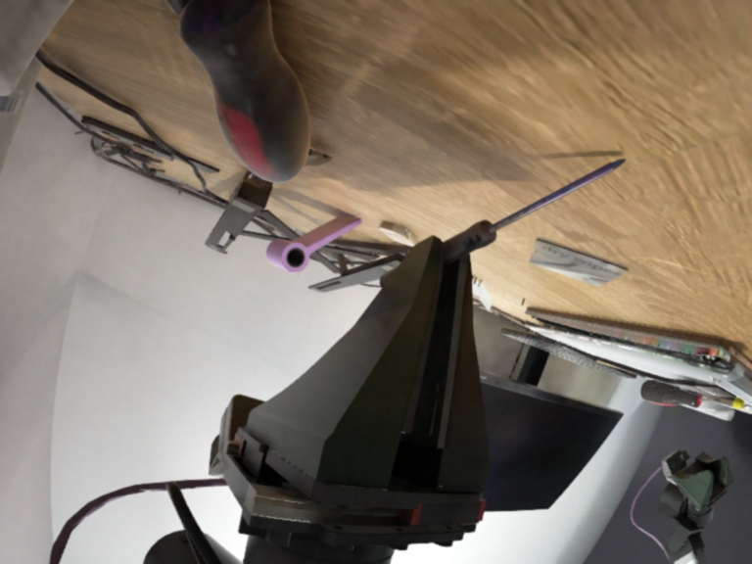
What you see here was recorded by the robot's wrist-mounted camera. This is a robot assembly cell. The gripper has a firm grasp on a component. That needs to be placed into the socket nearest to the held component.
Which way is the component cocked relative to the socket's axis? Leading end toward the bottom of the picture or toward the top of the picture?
Down

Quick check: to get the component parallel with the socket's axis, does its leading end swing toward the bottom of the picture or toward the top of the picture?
Up

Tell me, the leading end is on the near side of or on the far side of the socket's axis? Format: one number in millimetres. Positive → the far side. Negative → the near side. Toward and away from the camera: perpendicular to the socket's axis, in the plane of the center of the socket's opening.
-7.4

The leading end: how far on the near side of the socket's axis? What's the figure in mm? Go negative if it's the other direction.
+7.4

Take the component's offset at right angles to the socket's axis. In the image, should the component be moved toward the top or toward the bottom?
Bottom

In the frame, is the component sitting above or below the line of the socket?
Above

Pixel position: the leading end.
(386, 283)

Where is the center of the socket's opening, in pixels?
(295, 257)

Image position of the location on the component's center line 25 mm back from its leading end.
(424, 264)

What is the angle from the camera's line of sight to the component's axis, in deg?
38.5

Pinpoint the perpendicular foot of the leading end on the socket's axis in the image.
(398, 291)

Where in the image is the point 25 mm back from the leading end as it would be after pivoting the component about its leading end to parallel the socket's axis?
(424, 295)

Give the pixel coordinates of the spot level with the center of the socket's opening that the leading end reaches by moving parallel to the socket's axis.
(287, 252)
